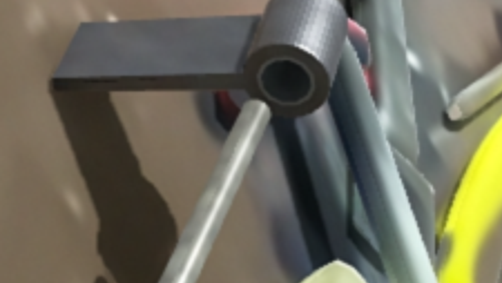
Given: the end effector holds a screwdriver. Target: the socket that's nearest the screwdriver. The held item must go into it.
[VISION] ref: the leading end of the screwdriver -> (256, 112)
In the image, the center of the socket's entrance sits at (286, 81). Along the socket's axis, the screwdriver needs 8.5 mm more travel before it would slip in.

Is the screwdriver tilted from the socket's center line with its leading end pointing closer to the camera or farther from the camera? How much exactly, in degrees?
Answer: 0°
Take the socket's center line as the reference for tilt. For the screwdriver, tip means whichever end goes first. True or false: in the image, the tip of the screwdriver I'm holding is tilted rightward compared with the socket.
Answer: True
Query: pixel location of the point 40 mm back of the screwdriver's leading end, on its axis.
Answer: (190, 253)
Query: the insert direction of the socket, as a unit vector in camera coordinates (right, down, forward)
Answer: [0.21, -0.59, 0.78]
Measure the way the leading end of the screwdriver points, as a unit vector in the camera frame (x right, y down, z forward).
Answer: [0.27, -0.57, 0.78]
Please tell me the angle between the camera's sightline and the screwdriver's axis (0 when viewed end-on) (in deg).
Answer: 37°
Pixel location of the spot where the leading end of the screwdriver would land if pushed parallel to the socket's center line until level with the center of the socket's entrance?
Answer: (265, 84)
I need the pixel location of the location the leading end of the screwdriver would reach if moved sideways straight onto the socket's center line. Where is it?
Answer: (276, 108)
